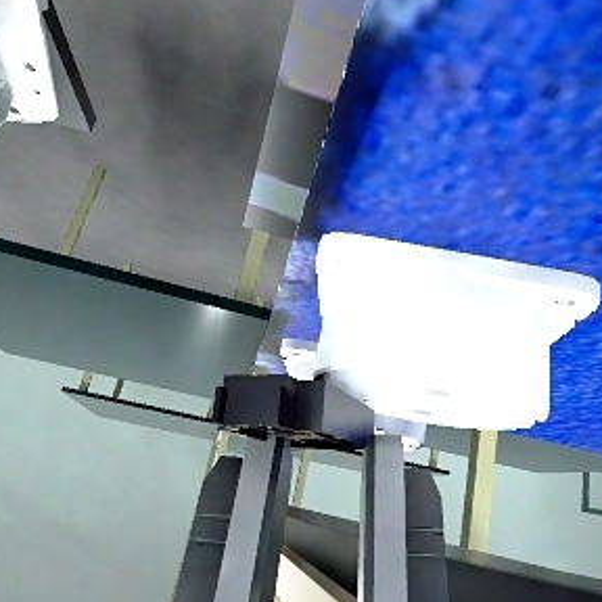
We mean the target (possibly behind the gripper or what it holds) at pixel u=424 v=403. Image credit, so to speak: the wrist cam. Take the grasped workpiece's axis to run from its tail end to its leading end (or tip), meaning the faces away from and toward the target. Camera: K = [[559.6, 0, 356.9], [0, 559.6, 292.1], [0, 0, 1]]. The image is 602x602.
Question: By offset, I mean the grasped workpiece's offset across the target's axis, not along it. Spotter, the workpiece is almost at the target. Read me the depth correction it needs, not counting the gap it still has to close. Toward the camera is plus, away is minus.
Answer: -2.7 mm

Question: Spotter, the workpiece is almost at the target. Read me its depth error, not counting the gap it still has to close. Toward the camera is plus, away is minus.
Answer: +2.7 mm

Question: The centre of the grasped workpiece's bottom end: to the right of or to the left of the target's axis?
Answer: left

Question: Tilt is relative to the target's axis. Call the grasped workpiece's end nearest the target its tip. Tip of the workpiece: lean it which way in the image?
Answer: Right

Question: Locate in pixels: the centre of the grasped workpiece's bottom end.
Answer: (302,395)

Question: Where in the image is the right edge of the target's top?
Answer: (542,424)

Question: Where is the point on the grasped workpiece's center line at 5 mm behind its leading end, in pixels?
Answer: (299,425)

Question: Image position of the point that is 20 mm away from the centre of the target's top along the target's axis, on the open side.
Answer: (408,523)

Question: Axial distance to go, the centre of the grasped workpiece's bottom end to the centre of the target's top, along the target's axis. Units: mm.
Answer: 3.2 mm

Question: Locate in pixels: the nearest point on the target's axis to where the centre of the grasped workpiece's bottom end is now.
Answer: (422,420)

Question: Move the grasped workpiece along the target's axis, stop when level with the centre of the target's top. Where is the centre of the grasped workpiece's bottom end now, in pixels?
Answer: (306,377)

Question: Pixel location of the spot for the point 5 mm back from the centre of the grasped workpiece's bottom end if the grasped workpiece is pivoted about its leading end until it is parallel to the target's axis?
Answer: (296,424)
